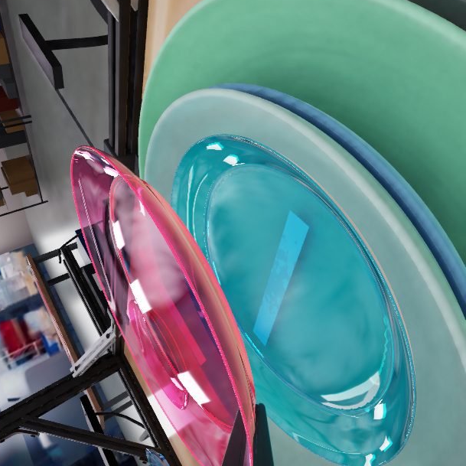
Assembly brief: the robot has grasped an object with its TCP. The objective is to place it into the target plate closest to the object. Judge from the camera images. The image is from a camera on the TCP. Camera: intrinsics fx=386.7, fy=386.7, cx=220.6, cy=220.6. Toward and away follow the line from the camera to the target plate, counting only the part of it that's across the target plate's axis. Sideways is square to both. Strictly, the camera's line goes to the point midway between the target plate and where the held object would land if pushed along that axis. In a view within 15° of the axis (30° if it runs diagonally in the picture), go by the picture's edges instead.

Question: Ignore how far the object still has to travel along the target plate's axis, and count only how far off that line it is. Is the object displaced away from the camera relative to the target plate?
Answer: Yes
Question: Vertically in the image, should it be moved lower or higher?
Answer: Lower
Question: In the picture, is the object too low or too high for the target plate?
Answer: It's too high in the picture.
